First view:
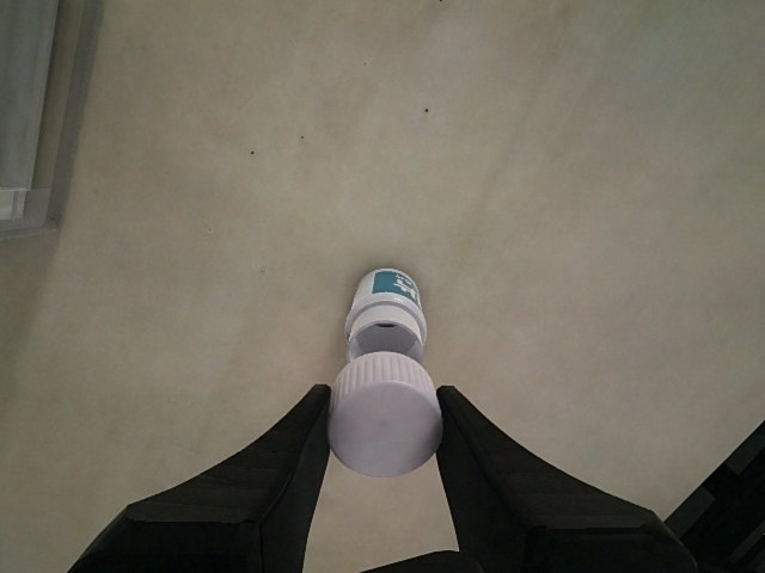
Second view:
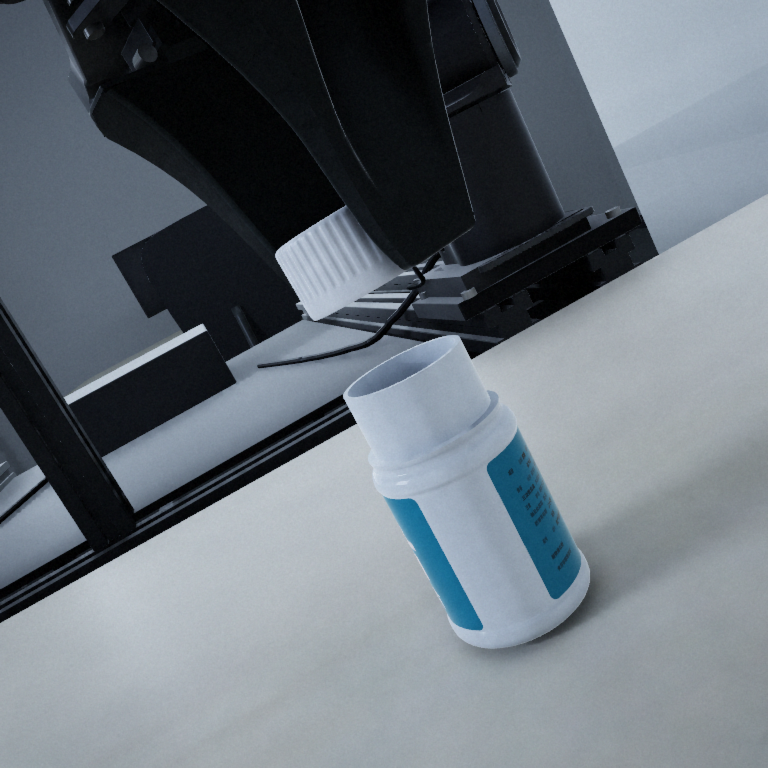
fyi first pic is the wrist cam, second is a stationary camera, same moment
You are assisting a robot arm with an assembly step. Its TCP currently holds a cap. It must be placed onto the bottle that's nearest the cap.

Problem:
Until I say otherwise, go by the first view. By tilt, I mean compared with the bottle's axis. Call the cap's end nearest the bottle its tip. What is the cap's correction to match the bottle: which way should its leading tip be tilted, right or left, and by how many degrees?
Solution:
Right, 4 degrees
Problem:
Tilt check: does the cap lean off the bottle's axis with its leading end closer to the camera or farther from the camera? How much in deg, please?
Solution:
Farther, 1°
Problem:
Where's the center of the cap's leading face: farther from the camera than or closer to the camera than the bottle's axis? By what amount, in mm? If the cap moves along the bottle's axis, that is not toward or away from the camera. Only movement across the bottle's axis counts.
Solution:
Farther, 5.2 mm
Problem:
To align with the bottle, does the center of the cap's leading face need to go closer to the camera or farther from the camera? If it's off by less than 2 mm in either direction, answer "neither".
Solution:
Closer
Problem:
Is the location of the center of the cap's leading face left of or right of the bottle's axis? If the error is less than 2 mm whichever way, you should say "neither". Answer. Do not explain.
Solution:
neither
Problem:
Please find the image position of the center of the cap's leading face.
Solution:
[382, 397]
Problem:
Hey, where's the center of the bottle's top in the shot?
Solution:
[384, 355]
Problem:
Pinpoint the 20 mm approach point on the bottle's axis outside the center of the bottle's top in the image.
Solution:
[383, 384]
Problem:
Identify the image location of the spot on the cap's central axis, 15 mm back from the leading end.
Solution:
[384, 426]
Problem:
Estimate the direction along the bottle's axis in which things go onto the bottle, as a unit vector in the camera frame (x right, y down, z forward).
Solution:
[0.03, -0.30, 0.95]
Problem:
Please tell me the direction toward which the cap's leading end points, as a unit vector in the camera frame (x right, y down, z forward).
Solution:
[-0.04, -0.28, 0.96]
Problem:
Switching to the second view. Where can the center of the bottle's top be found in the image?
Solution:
[400, 366]
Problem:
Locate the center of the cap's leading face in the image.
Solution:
[379, 282]
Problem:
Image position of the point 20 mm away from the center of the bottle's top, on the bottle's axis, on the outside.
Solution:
[361, 290]
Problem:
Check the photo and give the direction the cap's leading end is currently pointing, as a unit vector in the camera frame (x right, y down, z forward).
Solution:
[0.50, 0.85, 0.17]
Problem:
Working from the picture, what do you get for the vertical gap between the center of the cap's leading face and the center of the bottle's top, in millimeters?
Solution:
19.6 mm
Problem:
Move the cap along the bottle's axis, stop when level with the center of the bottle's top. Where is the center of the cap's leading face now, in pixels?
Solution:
[416, 355]
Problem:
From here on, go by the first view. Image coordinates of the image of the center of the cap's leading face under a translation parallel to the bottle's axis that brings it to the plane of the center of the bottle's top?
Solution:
[384, 367]
